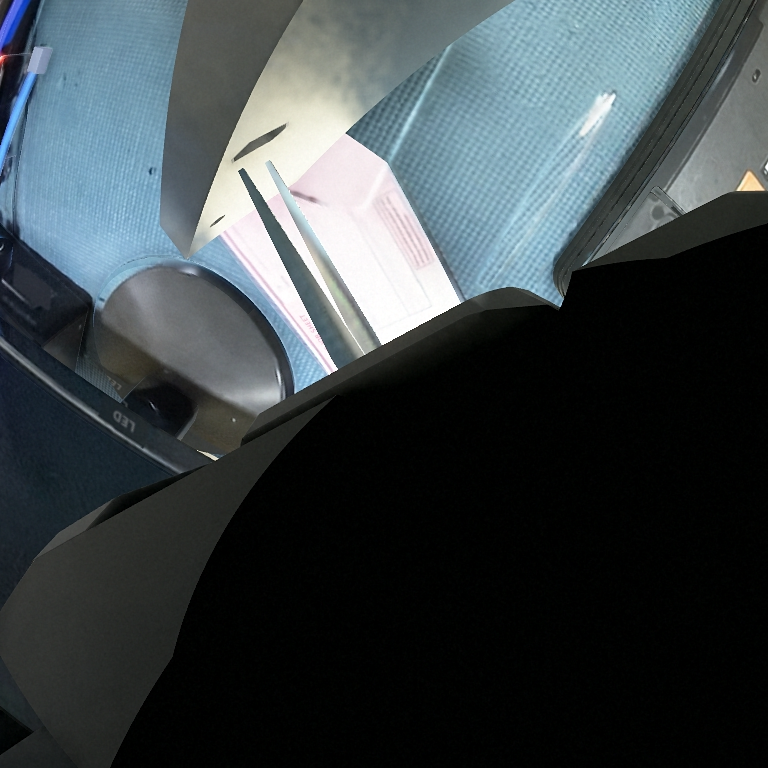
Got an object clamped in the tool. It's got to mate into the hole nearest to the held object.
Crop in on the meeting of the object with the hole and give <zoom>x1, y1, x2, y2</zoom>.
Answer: <zoom>190, 70, 370, 250</zoom>
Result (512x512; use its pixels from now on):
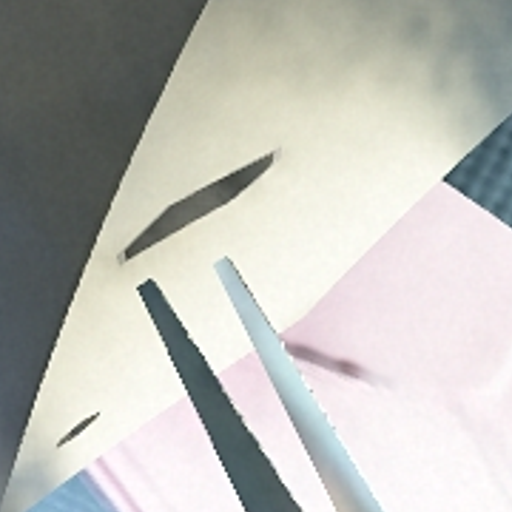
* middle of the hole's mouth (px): (199, 204)
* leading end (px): (182, 270)
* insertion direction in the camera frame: [-0.55, -0.73, -0.41]
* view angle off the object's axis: 63 degrees
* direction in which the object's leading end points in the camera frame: [-0.49, -0.85, -0.17]
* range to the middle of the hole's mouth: 10.5 cm
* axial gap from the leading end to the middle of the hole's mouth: 4.2 mm
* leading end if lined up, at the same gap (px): (226, 239)
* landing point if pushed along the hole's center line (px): (156, 235)
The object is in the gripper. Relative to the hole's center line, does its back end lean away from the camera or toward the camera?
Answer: toward
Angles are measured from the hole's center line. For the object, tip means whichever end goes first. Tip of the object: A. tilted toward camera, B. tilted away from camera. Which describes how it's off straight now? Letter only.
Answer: B
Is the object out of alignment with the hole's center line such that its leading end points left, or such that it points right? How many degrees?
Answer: right, 6 degrees
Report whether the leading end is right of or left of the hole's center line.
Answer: left
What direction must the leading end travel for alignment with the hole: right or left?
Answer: right
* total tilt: 16 degrees
